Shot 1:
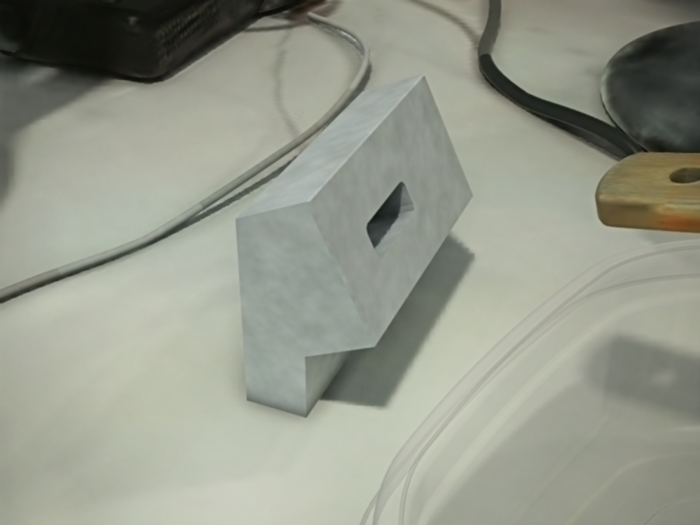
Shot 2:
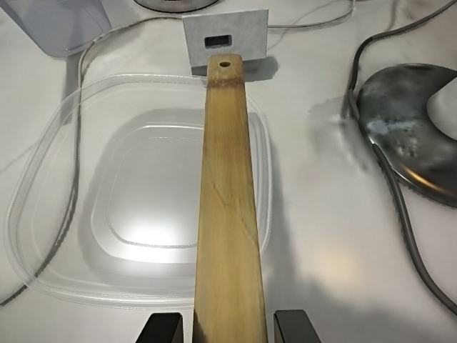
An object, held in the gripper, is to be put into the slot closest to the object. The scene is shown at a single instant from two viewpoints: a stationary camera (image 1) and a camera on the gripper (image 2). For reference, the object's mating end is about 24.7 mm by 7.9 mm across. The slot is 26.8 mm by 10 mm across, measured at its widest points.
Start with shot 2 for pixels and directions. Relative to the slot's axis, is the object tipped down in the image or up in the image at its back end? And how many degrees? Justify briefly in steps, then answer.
Leading end at [225, 57]
50 mm back along its center line: [225, 95]
If it were straight, that would be at [239, 77]
The difference has a component of 18.1 px down in the image
At about 1.75 px/mm, that's 18.1 / 1.75 = 10.3 mm
Its back end leans asin(10.3 / 50) = 12° that way, so its leading end points up in the image
Answer: 12 degrees down
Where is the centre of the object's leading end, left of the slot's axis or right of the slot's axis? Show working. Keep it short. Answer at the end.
Leading end at [225, 57], slot at [218, 42]
Gap along the axis ≈ 57.4 mm
Pushed straight in, it lands at [214, 44]
Its miss has a component of 3.6 px left
Scale that way ≈ 1.01 px/mm
Offset = 3.6 / 1.01 = 3.6 mm
Answer: Left
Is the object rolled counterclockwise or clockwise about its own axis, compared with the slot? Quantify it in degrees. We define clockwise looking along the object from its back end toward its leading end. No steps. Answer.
1 degree clockwise
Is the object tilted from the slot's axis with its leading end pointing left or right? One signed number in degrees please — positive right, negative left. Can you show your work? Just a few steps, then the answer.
Leading end at [225, 57]
50 mm back along its center line: [225, 95]
If it were straight, that would be at [239, 77]
The difference has a component of 13.5 px left
At about 1.65 px/mm, that's 13.5 / 1.65 = 8.2 mm
Its back end leans asin(8.2 / 50) = 9° that way, so its leading end points right
Answer: 9
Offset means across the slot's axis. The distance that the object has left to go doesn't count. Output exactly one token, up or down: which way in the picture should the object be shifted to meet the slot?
up
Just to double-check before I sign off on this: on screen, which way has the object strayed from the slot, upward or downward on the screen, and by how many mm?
Downward, 2.2 mm
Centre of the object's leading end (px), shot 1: [604, 187]
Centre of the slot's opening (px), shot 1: [391, 218]
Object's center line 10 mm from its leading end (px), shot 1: [647, 189]
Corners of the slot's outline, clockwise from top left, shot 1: [402, 178], [416, 211], [379, 261], [364, 227]
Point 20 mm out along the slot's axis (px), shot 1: [460, 203]
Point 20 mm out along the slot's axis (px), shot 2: [221, 45]
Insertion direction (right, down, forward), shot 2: [-0.19, -0.65, 0.74]
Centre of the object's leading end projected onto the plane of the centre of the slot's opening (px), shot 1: [389, 232]
